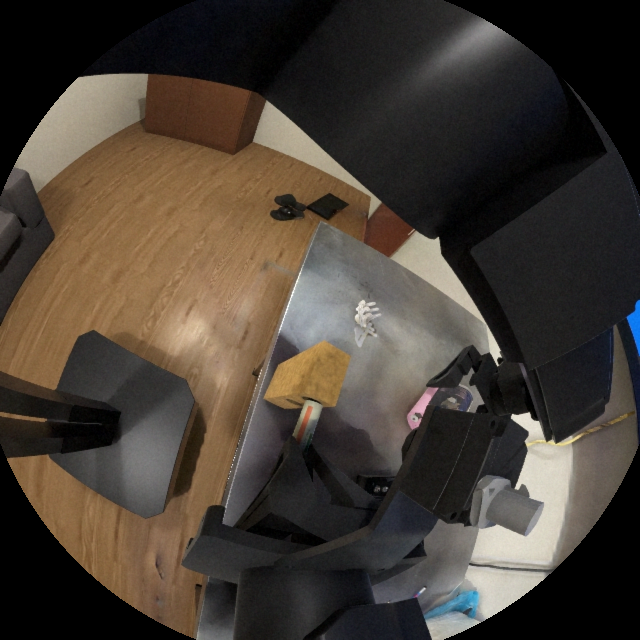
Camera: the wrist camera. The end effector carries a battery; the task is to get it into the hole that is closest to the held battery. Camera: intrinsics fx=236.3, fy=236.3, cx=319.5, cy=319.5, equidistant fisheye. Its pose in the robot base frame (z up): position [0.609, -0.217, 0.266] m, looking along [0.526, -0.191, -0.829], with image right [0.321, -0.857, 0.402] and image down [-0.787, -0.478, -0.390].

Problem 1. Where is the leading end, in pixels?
[314, 402]

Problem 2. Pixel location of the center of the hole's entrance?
[311, 400]

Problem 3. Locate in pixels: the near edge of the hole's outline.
[312, 398]

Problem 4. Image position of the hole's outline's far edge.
[310, 402]

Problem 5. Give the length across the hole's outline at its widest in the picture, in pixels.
19

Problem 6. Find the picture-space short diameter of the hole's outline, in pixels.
4

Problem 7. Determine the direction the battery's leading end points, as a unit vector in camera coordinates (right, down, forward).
[0.31, -0.78, 0.54]

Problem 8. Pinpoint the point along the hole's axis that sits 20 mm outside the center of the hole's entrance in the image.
[302, 424]

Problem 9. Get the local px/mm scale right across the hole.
1.3

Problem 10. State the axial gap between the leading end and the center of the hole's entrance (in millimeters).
0.7

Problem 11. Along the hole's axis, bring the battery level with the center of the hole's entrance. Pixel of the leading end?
[314, 401]

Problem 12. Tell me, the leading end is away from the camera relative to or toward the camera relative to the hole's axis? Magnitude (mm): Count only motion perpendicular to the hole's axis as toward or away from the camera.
Unclear from this view: somewhere between 2.0 mm toward and 13.0 mm away. I'd look again from closer, or from another side.

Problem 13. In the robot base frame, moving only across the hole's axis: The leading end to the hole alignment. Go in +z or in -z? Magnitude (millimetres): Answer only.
0.8 mm -z

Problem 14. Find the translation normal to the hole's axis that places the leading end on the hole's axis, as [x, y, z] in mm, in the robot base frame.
[0.0, 2.6, -0.8]

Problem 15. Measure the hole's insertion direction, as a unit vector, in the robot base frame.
[1.00, 0.00, 0.00]

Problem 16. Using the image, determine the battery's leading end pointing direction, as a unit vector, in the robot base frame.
[1.00, 0.01, -0.02]
